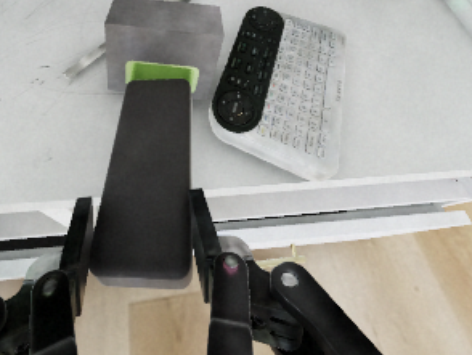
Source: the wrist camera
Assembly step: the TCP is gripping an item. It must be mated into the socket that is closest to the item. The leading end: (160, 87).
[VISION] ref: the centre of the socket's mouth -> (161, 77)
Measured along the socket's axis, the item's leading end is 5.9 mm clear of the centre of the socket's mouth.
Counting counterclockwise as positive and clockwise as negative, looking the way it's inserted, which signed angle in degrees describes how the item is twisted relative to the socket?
11.1°
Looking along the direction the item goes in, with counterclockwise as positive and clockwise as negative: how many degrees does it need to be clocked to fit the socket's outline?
-11.1°
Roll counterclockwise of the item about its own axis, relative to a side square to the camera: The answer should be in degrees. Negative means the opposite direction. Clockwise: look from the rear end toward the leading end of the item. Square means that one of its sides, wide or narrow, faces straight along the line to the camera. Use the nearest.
10.8
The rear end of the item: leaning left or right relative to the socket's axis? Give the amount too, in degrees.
left, 0.1 deg
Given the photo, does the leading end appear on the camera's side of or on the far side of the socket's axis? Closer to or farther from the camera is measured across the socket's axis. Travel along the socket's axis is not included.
far side
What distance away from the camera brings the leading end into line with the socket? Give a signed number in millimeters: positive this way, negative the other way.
-4.6
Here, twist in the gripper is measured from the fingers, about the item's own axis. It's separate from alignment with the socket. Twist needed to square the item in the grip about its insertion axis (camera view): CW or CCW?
CW
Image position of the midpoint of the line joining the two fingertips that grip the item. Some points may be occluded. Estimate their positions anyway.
(141, 206)
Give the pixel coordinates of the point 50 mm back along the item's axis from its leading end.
(153, 153)
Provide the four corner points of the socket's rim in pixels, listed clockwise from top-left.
(130, 62), (195, 69), (190, 91), (130, 85)
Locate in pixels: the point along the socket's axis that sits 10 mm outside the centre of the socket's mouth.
(160, 88)
